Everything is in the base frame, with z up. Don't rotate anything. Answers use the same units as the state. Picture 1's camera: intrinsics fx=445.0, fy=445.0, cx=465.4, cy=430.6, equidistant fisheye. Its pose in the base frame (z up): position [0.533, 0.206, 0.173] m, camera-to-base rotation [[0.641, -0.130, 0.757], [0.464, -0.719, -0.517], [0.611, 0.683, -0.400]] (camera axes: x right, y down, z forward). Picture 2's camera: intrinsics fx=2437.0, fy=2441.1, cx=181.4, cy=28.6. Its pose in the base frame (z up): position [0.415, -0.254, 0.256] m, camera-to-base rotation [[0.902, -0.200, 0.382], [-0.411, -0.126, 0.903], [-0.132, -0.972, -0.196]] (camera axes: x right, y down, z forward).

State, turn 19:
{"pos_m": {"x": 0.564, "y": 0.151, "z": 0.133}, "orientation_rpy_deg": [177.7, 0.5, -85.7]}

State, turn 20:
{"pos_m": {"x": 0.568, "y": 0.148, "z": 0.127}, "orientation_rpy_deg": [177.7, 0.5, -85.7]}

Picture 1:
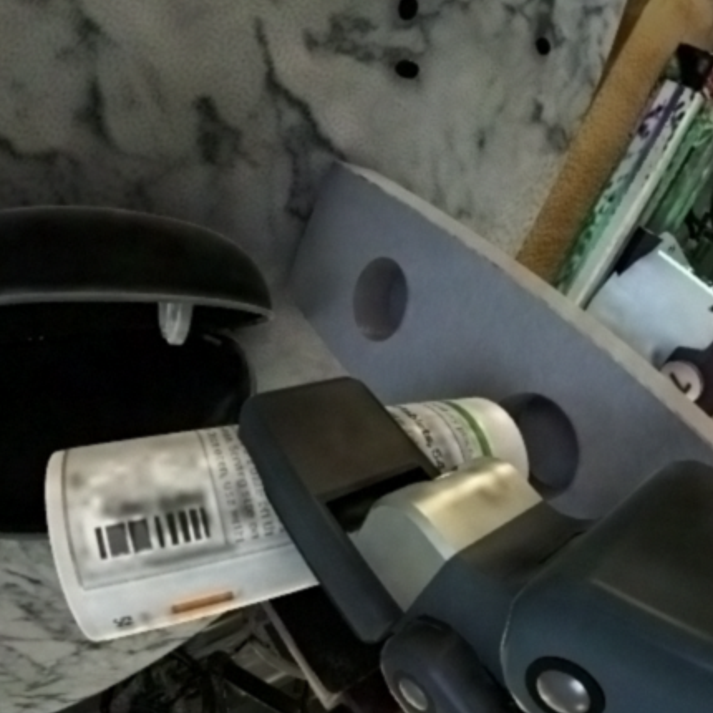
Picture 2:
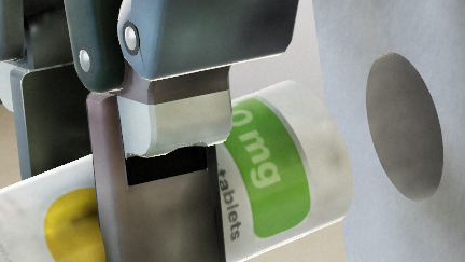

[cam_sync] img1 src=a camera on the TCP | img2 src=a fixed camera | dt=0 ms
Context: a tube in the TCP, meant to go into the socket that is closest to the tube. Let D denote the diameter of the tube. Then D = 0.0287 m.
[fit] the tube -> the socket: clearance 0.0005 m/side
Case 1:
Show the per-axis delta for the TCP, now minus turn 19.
{"x": 0.004, "y": -0.003, "z": -0.006}
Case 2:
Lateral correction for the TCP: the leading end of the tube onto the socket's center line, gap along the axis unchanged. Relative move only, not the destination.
{"x": 0.000, "y": 0.000, "z": 0.000}
